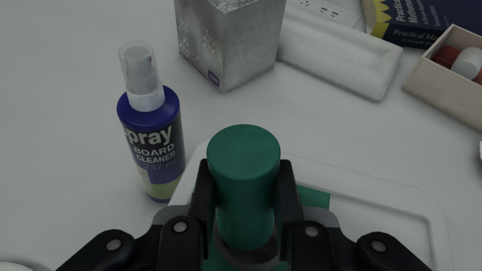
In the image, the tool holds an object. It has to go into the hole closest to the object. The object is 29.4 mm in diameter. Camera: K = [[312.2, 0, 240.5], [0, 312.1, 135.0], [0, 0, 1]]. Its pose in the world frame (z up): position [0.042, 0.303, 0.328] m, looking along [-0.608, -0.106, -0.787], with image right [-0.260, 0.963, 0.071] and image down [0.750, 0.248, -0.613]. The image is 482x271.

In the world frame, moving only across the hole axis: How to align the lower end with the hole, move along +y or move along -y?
+y
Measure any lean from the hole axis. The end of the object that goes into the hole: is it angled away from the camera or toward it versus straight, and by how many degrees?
Toward the camera, 5°
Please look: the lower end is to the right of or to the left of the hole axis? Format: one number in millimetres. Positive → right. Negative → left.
-4.4
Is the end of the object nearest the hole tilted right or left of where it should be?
right
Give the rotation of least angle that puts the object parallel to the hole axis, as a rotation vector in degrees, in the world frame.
[-7, 5, 0]
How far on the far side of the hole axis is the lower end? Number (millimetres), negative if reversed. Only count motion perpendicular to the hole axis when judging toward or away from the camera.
1.1
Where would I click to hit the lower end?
(246, 224)
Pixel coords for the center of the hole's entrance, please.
(253, 230)
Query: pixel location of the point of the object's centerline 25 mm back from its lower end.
(245, 198)
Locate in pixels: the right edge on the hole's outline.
(285, 238)
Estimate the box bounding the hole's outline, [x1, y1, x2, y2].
[220, 200, 285, 264]
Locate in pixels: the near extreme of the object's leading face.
(239, 250)
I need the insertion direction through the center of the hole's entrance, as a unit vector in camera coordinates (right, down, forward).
[-0.07, 0.61, 0.79]
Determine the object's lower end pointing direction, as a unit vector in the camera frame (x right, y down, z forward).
[0.03, 0.70, 0.71]
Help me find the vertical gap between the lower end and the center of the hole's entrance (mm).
2.1 mm
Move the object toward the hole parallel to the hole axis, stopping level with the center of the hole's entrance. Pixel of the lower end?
(245, 225)
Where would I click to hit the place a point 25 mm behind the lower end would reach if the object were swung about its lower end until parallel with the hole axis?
(250, 203)
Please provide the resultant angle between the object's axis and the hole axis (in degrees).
9°
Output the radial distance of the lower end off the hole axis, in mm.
4.5 mm
